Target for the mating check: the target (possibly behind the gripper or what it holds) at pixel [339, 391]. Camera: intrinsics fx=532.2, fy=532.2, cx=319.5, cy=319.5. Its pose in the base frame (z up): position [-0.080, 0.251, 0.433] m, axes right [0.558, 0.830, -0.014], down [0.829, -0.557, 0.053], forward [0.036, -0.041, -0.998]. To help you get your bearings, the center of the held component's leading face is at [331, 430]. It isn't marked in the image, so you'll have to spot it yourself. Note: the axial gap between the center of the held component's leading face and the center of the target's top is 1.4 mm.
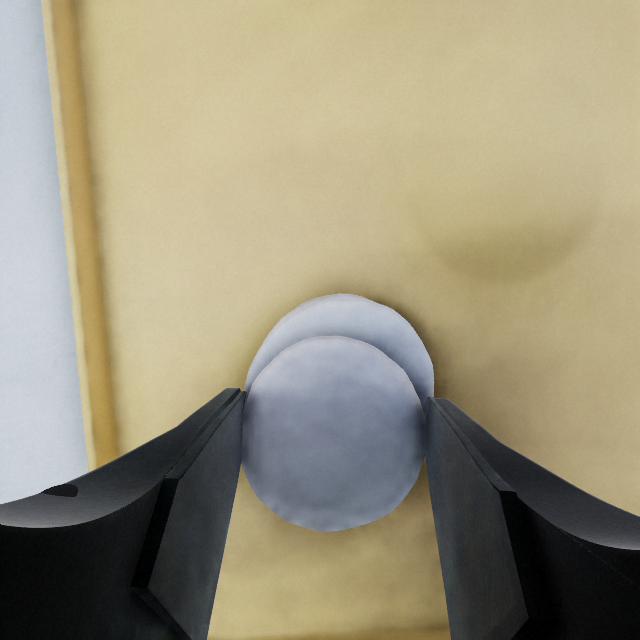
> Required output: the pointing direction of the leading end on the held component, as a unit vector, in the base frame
[0.01, -0.04, -1.00]
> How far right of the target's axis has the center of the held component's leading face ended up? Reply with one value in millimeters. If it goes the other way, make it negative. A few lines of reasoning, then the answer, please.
Leading end at [331, 430], target at [339, 391]
Gap along the axis ≈ 1.4 mm
Pushed straight on, it lands at [331, 429]
Its miss has a component of 7.8 px left
Scale that way ≈ 3.45 px/mm
Offset = 7.8 / 3.45 = 2.3 mm
So: -2.3
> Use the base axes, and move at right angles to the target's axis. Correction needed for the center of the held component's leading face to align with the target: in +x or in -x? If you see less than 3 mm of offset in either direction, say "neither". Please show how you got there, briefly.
Move right ≈ 2.3 mm, along [0.56, 0.83, 0.00]
Move down in the image ≈ -11.1 mm, along [0.83, -0.56, 0.00]
x: 2.3 × 0.56 + -11.1 × 0.83 = -7.9 mm
So: -x
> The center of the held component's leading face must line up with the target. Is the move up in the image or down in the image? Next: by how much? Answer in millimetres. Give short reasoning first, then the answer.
Leading end at [331, 430], target at [339, 391]
Gap along the axis ≈ 1.4 mm
Pushed straight on, it lands at [331, 429]
Its miss has a component of 37.8 px down in the image
Scale that way ≈ 3.41 px/mm
Offset = 37.8 / 3.41 = 11.1 mm
So: up, 11.1 mm
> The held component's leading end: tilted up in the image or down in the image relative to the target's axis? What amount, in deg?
down, 1°
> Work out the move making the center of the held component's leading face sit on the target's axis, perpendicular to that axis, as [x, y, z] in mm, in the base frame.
[-7.9, 8.1, 0.0]
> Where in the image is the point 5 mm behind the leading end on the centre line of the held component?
[332, 434]
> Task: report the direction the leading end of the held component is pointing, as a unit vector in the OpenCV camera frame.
[-0.01, -0.03, 1.00]
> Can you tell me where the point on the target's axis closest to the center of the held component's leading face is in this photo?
[339, 392]
